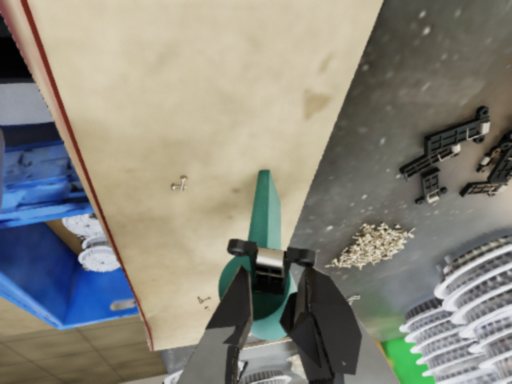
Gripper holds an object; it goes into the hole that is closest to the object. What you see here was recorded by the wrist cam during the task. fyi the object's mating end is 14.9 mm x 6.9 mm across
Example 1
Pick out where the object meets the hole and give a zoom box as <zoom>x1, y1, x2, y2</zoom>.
<zoom>170, 170, 350, 350</zoom>
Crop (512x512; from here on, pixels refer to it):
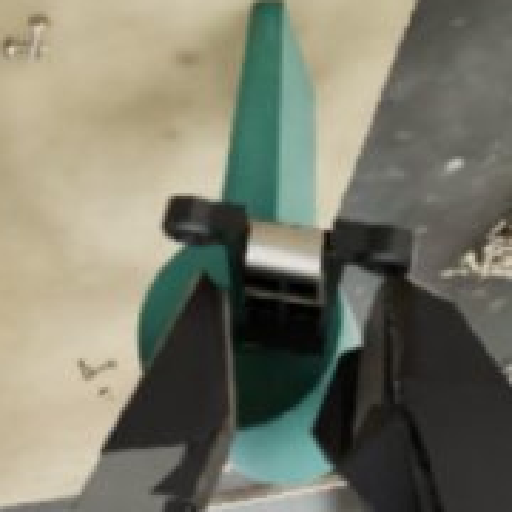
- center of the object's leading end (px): (281, 331)
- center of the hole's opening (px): (237, 318)
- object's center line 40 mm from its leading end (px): (284, 263)
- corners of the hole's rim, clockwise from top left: (189, 287), (293, 284), (289, 351), (180, 351)
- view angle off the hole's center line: 26°
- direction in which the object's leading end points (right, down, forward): [0.03, 0.50, 0.87]
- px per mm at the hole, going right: 5.3
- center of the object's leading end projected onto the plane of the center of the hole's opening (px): (292, 347)
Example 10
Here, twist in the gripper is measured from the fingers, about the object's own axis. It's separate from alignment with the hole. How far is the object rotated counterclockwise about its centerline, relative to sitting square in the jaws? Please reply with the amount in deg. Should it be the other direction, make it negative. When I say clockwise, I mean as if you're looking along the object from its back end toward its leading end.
-8
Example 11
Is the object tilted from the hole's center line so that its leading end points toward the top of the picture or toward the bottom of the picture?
up
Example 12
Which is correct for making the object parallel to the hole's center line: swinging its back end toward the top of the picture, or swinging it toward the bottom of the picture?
up
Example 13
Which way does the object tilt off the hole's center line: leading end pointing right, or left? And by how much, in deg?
left, 13°
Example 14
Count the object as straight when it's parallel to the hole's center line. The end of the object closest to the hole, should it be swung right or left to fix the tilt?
It should be swung right.
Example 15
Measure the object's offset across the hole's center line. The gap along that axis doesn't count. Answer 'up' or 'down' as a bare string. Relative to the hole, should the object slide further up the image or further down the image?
up
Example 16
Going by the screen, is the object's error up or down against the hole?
The error is down on the screen.
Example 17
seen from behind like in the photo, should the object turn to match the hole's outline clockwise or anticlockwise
anticlockwise
